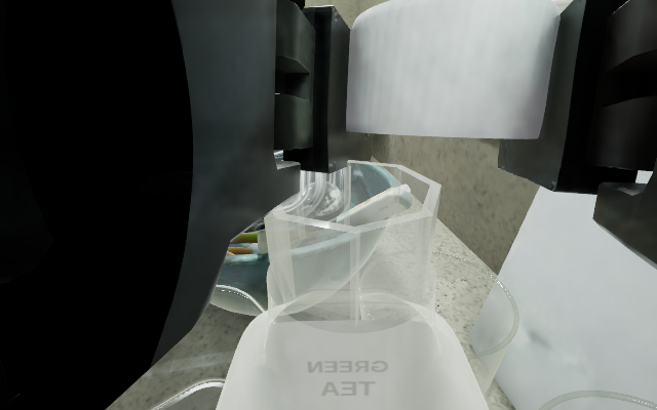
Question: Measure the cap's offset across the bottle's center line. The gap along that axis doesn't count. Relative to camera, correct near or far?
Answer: Near
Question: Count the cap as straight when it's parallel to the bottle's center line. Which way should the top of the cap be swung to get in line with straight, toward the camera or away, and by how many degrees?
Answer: Toward the camera, 11.6°
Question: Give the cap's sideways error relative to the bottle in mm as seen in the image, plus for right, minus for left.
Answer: +12.0 mm
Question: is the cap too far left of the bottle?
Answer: no
